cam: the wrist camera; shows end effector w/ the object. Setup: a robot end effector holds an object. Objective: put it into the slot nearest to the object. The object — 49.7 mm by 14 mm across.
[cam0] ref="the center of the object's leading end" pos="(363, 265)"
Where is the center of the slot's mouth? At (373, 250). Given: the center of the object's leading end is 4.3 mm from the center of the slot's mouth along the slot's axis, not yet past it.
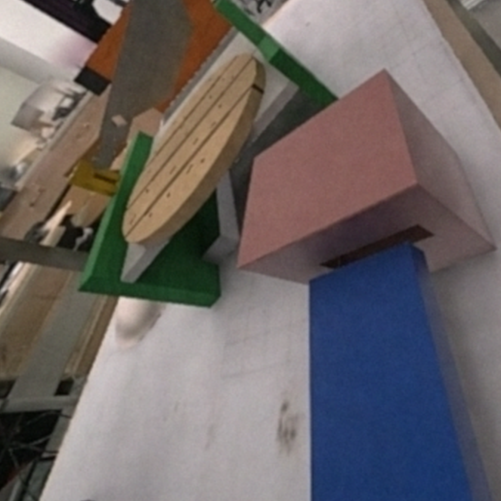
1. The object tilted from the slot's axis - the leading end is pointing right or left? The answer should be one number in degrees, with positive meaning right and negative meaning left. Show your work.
Leading end at (363, 265)
50 mm back along its center line: (386, 430)
If it were straight, that would be at (383, 431)
The difference has a component of 3.1 px right
At about 3.27 px/mm, that's 3.1 / 3.27 = 0.9 mm
Its back end leans asin(0.9 / 50) = 1° that way, so its leading end points left
So: -1

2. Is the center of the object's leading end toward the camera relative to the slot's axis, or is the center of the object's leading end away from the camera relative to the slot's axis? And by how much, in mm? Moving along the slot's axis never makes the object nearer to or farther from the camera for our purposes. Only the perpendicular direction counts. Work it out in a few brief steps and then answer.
Leading end at (363, 265), slot at (373, 250)
Gap along the axis ≈ 4.3 mm
Pushed straight in, it lands at (362, 255)
Its miss has a component of 3.3 px away from the camera
Scale that way ≈ 0.89 px/mm
Offset = 3.3 / 0.89 = 3.7 mm
So: Away, 3.7 mm

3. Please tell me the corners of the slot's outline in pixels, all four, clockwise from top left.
(317, 264), (418, 223), (435, 235), (339, 271)

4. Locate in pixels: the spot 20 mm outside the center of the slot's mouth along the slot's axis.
(381, 303)

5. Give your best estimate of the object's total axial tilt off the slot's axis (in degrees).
1°
